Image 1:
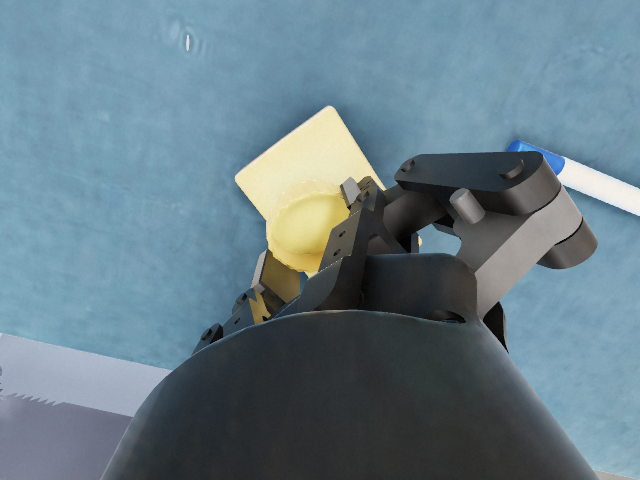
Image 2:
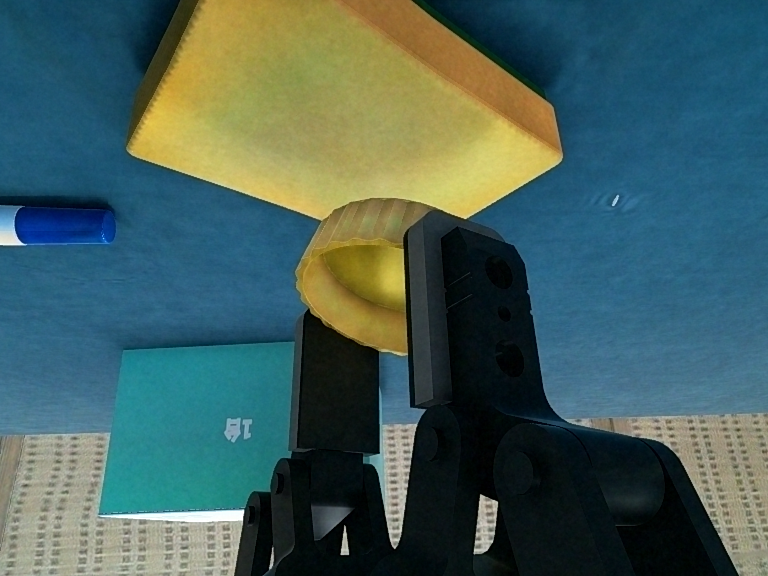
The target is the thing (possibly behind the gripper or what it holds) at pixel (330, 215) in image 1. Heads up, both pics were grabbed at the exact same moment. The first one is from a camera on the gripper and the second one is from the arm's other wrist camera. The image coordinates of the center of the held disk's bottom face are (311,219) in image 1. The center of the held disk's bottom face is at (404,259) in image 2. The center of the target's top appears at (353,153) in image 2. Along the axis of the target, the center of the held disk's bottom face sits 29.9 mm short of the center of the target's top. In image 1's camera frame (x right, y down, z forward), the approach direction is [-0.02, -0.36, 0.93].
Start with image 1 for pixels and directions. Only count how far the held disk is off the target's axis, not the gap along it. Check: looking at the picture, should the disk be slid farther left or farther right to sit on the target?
Farther right
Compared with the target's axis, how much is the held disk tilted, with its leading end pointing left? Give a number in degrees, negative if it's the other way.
10
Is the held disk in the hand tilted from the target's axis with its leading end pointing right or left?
left
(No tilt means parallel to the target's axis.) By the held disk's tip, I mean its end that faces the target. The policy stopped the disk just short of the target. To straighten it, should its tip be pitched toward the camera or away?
Its tip should be pitched away from the camera.
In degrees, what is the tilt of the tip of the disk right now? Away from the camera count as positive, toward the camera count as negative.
-16°
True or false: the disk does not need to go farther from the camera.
False
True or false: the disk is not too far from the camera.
True
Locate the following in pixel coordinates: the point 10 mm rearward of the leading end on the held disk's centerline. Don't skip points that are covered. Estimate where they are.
(315,230)
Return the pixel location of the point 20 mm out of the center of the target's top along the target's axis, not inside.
(331,226)
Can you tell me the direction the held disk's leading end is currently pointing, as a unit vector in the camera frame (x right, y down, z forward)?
[-0.22, -0.58, 0.79]
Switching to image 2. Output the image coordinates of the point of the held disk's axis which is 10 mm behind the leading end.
(395,291)
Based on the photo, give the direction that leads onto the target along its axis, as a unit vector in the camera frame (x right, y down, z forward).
[-0.03, -0.91, 0.41]
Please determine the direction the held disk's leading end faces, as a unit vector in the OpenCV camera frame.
[0.23, -0.79, 0.56]
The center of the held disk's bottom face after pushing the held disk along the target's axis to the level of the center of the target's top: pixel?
(399,161)
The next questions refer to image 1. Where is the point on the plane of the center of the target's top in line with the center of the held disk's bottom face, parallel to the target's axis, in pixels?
(311,203)
